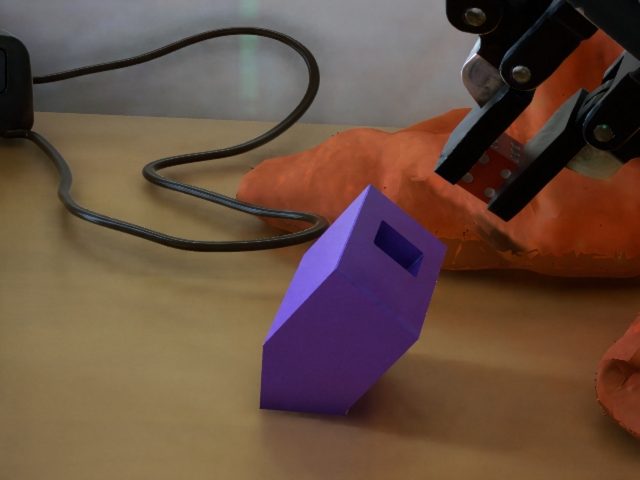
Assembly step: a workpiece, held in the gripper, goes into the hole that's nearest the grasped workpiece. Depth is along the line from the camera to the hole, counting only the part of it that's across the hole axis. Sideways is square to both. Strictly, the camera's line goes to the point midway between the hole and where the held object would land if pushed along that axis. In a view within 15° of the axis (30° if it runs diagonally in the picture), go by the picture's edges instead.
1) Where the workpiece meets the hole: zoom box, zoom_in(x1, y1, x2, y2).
zoom_in(310, 110, 520, 320)
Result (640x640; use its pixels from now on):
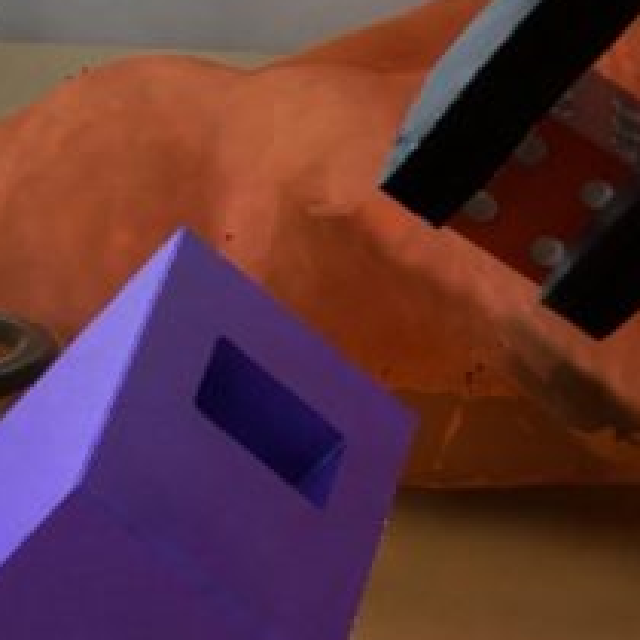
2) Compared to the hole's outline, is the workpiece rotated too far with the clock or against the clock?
against
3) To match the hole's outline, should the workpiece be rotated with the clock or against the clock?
with
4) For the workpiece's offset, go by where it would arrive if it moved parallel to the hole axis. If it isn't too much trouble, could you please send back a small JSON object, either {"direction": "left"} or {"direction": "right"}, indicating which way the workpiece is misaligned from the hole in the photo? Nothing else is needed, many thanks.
{"direction": "right"}
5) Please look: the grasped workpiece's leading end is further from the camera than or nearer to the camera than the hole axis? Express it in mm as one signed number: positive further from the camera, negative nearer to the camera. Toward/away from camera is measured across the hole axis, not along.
5.5
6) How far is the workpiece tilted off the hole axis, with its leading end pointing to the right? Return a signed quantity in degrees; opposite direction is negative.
3.2
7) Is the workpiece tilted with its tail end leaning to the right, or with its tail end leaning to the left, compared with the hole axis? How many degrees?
3.2 deg left
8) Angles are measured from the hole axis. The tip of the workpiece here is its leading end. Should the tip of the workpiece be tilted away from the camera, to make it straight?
No
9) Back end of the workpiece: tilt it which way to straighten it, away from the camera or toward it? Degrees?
Away from the camera, 2.4°
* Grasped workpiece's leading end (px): (496, 219)
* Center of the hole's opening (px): (271, 421)
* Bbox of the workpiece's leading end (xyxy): [425, 137, 564, 303]
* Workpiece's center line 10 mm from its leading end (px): (562, 142)
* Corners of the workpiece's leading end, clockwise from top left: (434, 137), (564, 223), (558, 303), (425, 216)
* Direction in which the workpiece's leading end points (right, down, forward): [-0.55, 0.68, 0.48]
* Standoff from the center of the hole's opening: 27.4 mm
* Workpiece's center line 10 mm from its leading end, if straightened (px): (568, 145)
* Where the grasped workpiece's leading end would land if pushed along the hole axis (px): (304, 418)
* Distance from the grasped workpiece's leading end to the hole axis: 5.8 mm
